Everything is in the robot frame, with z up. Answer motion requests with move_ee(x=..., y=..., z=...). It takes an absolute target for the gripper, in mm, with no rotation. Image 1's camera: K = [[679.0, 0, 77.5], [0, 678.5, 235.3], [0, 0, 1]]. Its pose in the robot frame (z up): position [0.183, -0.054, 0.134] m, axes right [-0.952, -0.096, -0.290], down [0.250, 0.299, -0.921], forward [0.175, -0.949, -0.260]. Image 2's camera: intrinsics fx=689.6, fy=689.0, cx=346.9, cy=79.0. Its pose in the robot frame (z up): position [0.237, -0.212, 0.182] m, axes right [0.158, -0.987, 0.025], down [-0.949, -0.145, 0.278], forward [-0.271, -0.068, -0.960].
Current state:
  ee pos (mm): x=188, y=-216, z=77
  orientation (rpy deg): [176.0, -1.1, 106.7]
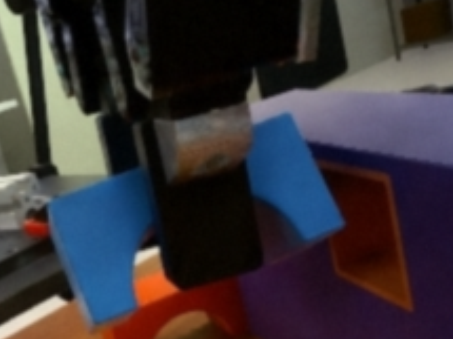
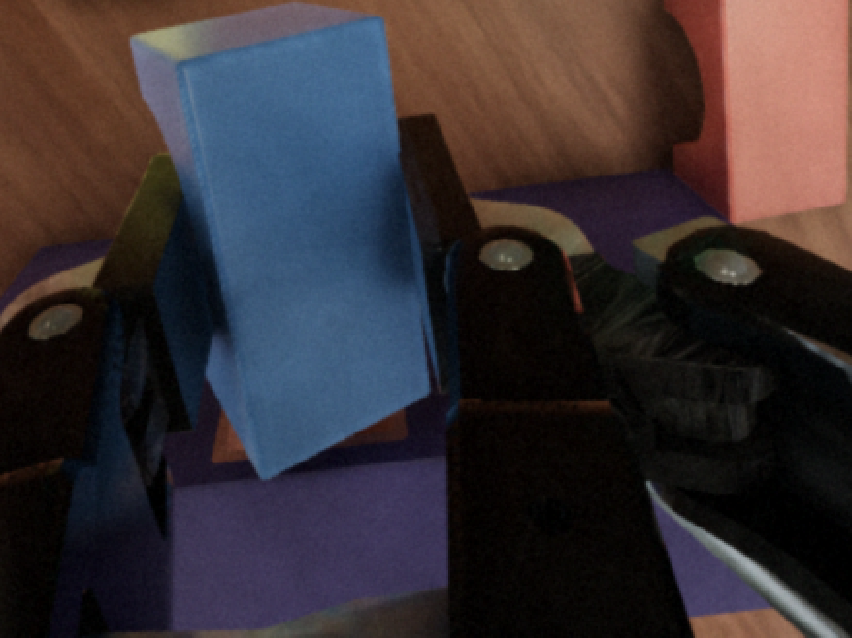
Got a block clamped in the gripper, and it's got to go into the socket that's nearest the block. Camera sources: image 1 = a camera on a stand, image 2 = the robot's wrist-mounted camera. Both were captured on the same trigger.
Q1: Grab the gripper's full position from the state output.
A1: x=188, y=-216, z=77
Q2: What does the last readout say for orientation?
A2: [176.0, -1.1, 106.7]
